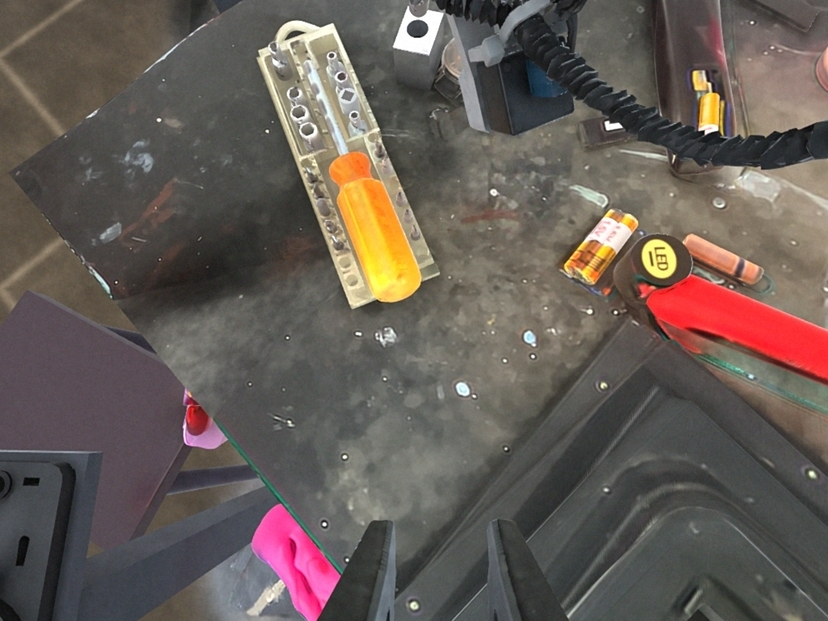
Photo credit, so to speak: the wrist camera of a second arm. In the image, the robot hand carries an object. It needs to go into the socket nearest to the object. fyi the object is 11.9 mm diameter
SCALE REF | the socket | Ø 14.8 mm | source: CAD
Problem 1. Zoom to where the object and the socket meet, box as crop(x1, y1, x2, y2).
crop(370, 0, 470, 100)
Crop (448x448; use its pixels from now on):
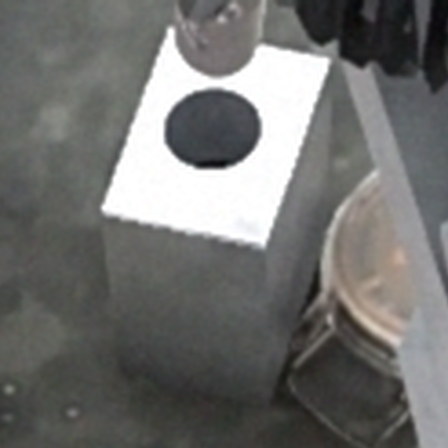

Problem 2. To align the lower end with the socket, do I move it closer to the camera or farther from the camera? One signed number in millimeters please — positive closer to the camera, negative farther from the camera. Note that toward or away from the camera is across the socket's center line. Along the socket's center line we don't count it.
-2.8

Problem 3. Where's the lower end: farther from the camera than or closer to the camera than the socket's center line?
closer

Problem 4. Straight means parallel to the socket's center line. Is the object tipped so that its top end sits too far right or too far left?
right

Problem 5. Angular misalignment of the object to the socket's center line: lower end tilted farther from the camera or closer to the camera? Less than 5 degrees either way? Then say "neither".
farther

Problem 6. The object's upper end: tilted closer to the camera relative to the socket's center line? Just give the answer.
yes

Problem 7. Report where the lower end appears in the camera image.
[216, 37]

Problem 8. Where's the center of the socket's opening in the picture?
[212, 129]

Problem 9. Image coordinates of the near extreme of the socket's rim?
[214, 171]

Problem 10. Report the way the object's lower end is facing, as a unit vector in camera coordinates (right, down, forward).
[-0.07, -0.03, 1.00]

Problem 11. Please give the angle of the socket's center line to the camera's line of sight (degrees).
45 degrees

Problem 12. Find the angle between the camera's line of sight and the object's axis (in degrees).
32 degrees

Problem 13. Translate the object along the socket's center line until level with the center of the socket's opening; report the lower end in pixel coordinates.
[220, 144]

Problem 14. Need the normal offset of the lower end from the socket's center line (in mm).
3.0 mm
